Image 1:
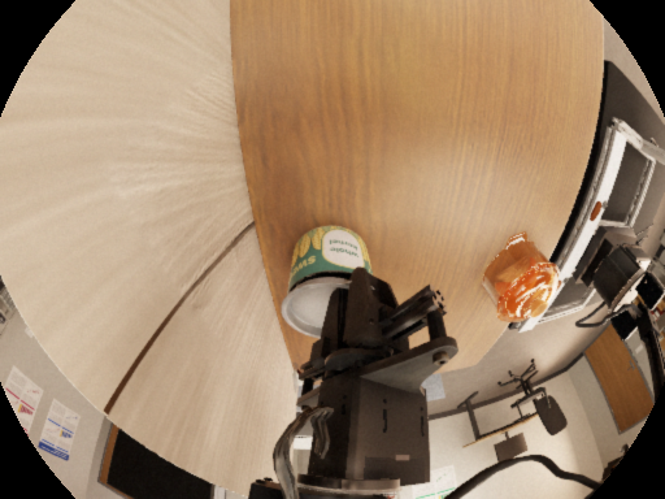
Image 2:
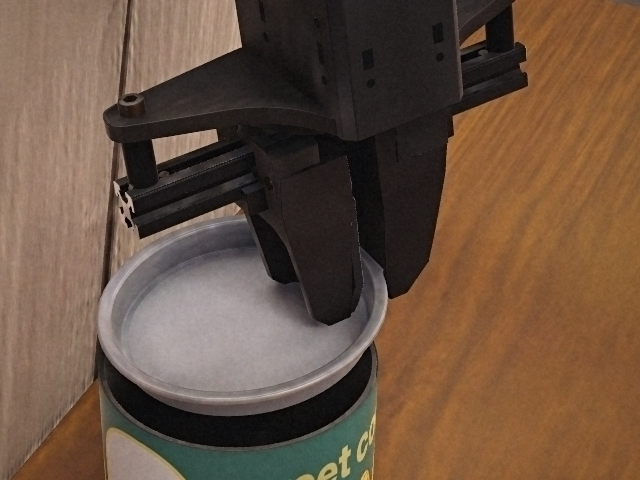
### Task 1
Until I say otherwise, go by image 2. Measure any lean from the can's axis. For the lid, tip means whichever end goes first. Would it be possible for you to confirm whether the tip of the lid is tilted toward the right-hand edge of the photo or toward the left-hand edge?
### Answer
It is tilted toward the right-hand edge.
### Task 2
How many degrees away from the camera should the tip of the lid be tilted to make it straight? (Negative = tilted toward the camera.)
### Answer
-2°
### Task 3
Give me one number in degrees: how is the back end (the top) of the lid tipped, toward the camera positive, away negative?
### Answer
+2°
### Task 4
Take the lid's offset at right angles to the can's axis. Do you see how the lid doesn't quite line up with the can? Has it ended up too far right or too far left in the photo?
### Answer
It's ended up too far right.
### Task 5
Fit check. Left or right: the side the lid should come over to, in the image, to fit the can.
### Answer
Left
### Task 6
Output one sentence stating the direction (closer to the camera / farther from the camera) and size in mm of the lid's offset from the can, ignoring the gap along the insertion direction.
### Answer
The lid is 4.3 mm farther from the camera.
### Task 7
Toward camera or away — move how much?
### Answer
4.3 mm toward the camera.
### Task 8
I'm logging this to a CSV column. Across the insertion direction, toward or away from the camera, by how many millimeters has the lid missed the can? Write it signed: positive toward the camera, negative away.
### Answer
-4.3
